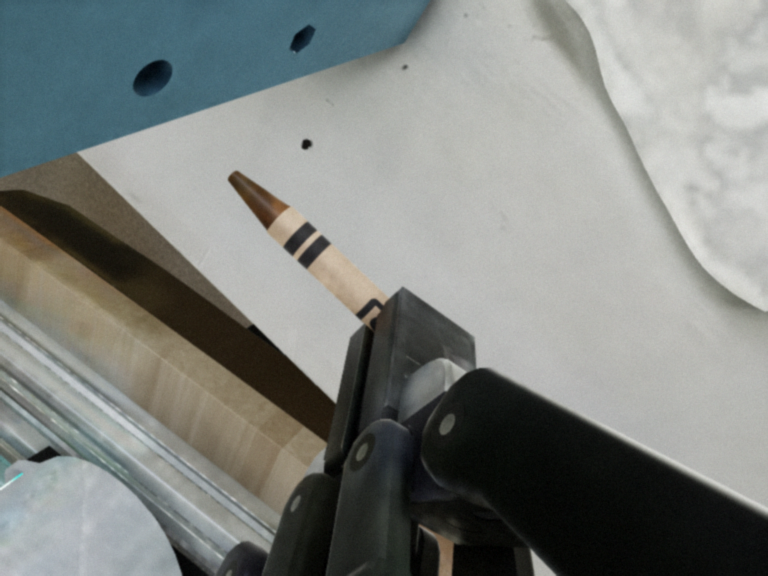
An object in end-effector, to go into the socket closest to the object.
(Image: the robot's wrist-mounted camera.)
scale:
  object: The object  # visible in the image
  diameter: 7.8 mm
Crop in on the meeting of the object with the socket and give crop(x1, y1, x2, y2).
crop(60, 40, 340, 320)
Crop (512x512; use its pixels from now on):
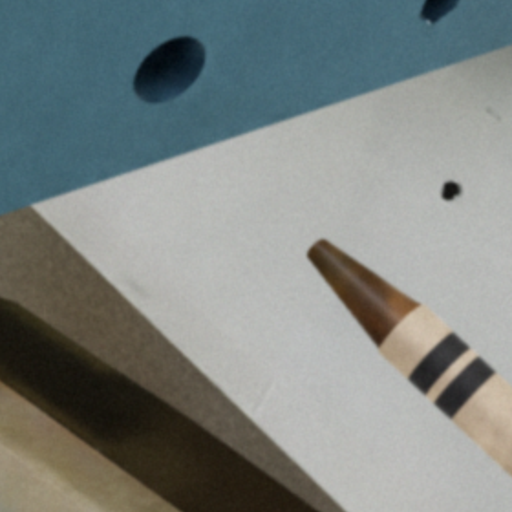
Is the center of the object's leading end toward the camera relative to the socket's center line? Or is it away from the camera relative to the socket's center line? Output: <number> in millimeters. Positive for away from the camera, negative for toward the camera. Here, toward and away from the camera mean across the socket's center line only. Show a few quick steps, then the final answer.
Leading end at (314, 246), socket at (170, 70)
Gap along the axis ≈ 26.1 mm
Pushed straight in, it lands at (166, 85)
Its miss has a component of 8.8 px away from the camera
Scale that way ≈ 5.27 px/mm
Offset = 8.8 / 5.27 = 1.7 mm
So: +1.7
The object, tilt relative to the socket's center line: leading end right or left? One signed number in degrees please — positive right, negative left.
-4
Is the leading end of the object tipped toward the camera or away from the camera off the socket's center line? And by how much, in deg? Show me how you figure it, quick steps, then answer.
If it were straight, the object would be seen about 68° from end-on
It's seen about 74° from end-on
Its rear end leans 74 - 68 = 6° away from the camera, so its leading end points toward the camera
So: 6° toward
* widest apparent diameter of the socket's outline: 83 px
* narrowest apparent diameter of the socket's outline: 51 px
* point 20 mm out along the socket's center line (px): (285, 195)
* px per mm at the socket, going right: 8.7
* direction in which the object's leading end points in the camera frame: [-0.73, -0.69, -0.06]
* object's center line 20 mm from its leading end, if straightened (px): (430, 372)
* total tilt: 7°
